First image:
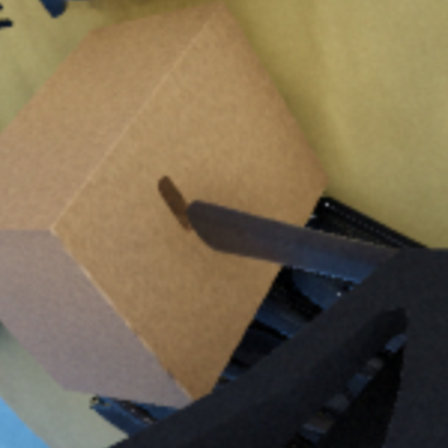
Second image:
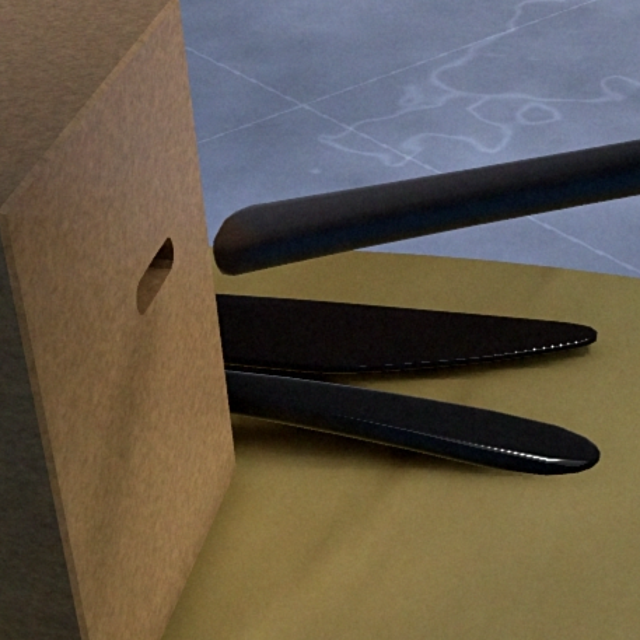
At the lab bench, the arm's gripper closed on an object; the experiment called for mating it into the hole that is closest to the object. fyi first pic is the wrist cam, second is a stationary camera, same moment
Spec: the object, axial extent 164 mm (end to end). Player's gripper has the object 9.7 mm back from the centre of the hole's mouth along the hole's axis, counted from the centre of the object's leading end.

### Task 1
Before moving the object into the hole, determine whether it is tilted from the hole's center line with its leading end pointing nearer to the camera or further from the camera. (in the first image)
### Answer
Further
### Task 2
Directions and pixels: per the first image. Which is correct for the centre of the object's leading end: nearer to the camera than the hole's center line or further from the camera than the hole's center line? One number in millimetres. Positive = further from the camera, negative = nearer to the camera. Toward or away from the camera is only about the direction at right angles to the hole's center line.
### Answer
-3.4
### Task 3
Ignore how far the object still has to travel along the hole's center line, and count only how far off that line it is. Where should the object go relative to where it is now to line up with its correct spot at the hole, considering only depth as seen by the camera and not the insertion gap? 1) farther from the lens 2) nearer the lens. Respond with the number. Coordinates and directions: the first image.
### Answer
1
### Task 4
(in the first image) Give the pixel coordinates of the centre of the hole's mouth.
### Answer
[177, 204]
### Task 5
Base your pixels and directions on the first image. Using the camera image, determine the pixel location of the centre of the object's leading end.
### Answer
[200, 224]
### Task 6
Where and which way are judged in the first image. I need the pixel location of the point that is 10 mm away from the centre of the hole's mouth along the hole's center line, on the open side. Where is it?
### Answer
[212, 202]
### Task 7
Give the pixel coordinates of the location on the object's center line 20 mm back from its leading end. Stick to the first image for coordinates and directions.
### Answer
[264, 240]
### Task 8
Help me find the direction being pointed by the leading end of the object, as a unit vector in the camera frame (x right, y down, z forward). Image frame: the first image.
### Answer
[-0.65, -0.06, 0.76]
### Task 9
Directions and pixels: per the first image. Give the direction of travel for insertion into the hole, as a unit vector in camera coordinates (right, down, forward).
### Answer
[-0.77, 0.09, 0.63]
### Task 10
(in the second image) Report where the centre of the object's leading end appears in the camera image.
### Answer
[224, 243]
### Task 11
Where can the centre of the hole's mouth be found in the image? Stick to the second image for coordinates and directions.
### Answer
[155, 275]
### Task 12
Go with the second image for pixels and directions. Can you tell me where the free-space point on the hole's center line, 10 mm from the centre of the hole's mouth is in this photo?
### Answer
[233, 279]
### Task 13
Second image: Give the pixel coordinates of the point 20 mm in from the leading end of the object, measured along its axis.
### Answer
[380, 214]
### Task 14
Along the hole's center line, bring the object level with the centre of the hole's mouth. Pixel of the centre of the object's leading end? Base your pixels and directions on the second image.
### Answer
[148, 239]
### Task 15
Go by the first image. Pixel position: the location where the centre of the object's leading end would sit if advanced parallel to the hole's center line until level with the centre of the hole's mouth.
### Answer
[166, 225]
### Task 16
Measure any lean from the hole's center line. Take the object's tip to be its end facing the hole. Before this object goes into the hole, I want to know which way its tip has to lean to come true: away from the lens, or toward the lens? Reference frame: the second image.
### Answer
Toward the lens
